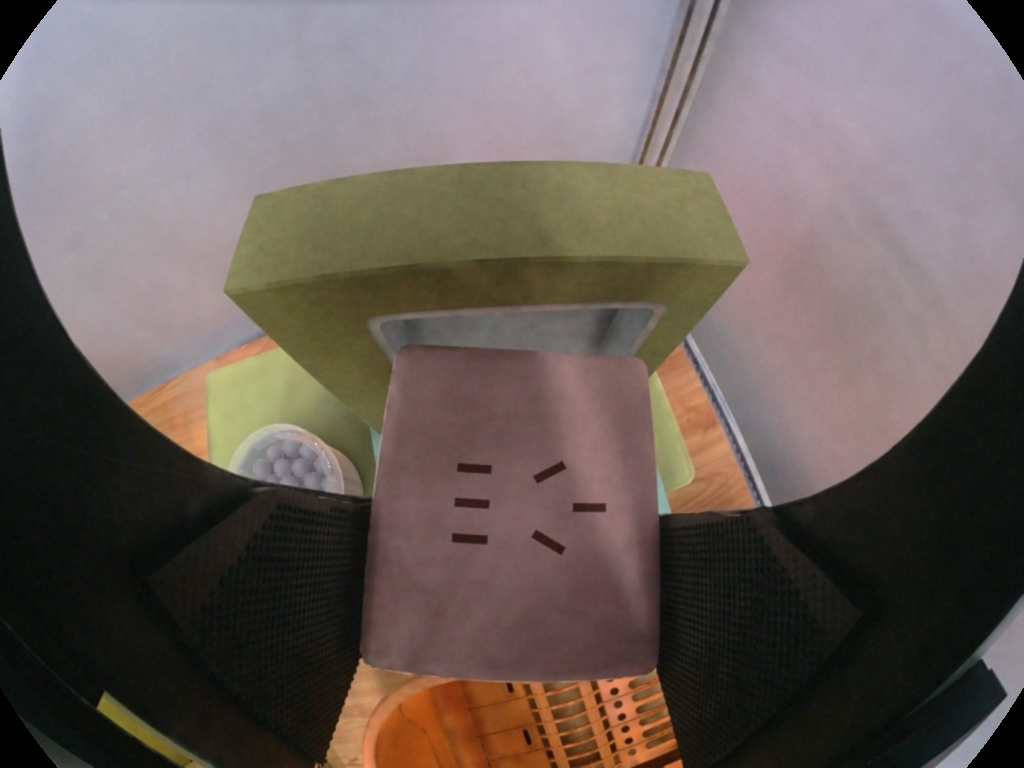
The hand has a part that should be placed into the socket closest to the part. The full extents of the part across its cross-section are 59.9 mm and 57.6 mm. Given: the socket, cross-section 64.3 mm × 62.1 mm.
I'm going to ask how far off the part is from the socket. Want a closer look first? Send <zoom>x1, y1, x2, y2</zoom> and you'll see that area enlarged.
<zoom>220, 208, 780, 768</zoom>
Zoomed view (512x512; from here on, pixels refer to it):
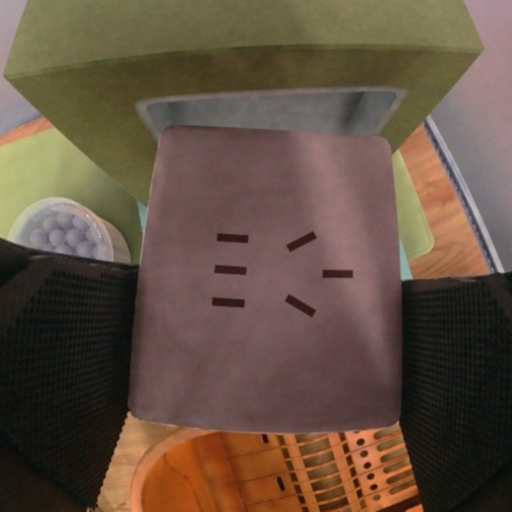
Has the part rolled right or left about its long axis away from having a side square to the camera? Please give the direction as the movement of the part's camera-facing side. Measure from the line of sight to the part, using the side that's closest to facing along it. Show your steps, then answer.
Across its leading end, its midline runs from (180, 166) to (362, 175)
Square to the camera, that would run from (180, 167) to (362, 174)
So it's rolled about 2° right
Final answer: right
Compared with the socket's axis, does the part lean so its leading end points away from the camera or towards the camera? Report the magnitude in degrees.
away, 6 deg
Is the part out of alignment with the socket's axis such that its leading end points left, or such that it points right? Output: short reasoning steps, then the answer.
Leading end at (271, 171)
50 mm back along its center line: (265, 334)
If it were straight, that would be at (285, 333)
The difference has a component of 19.6 px left
At about 3.51 px/mm, that's 19.6 / 3.51 = 5.6 mm
Its rear end leans asin(5.6 / 50) = 6° that way, so its leading end points right
Final answer: right
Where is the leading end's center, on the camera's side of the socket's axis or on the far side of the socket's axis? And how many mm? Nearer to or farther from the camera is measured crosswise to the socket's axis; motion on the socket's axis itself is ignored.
far side, 3.7 mm
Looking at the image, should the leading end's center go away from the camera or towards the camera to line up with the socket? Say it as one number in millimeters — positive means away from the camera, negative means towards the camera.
-3.7
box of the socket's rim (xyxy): [142, 90, 401, 179]
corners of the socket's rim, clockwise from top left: (142, 103), (401, 90), (347, 169), (185, 179)
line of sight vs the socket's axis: 68 deg
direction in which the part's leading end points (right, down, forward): [0.04, -0.90, 0.43]
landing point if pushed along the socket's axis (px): (269, 148)
